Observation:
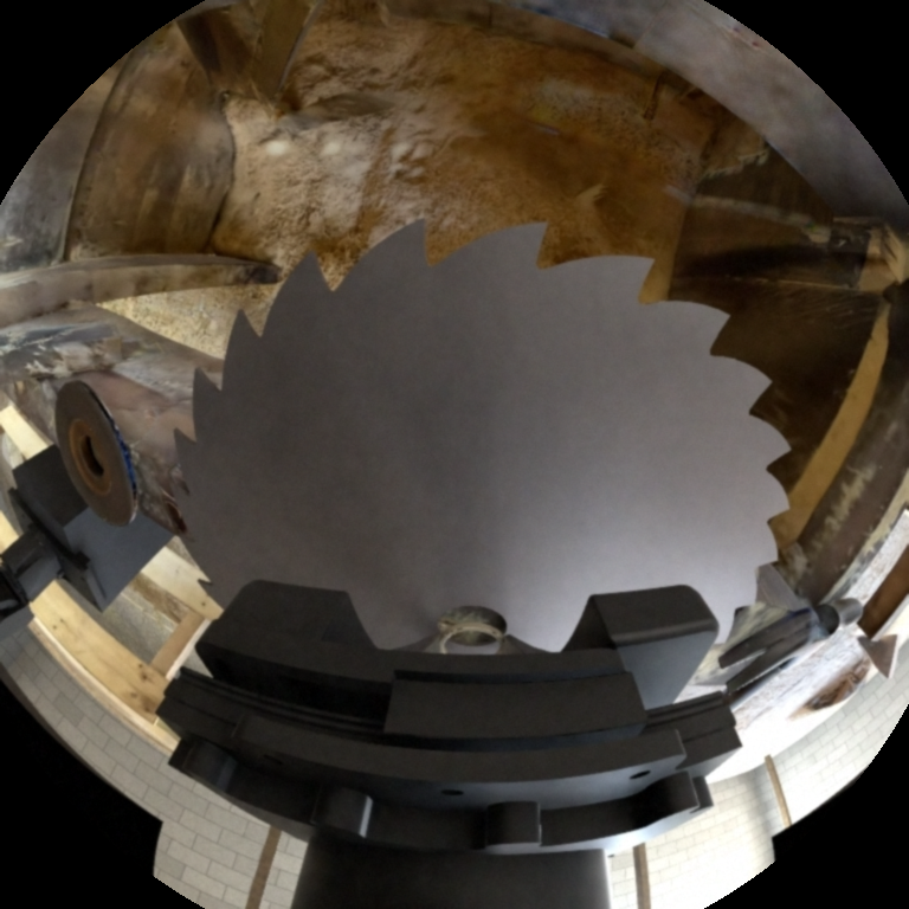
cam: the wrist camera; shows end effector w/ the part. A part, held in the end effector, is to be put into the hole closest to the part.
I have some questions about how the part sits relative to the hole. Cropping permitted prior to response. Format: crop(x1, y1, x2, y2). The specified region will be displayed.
crop(390, 570, 520, 700)
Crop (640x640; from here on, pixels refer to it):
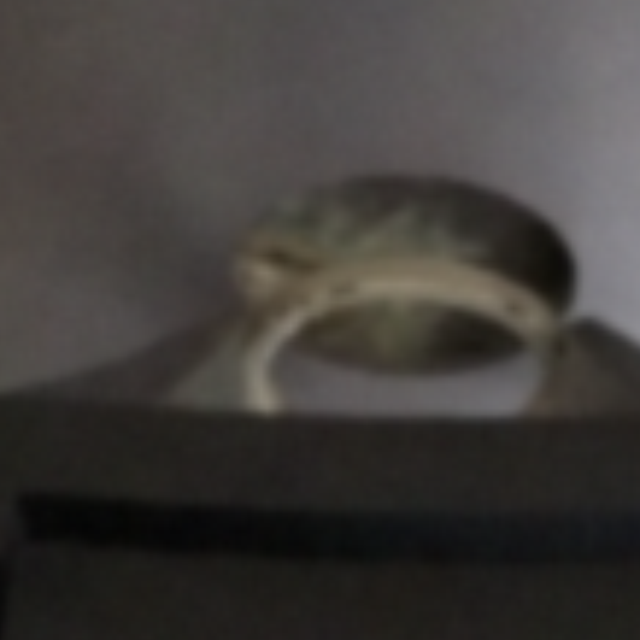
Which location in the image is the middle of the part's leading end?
(404, 364)
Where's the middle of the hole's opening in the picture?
(405, 283)
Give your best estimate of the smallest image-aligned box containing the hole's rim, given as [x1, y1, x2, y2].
[234, 174, 577, 376]
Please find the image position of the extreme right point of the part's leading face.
(570, 366)
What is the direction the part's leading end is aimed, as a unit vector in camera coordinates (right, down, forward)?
[0.06, -0.35, 0.94]
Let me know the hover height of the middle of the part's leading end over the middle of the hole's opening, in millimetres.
2.5 mm
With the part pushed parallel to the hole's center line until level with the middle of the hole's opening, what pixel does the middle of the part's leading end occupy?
(405, 342)
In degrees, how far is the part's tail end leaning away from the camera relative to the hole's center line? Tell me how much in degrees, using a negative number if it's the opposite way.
-5
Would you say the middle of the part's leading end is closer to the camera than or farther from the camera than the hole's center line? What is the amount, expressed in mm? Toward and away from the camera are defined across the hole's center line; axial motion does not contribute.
farther, 9.3 mm
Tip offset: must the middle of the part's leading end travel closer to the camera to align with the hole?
yes
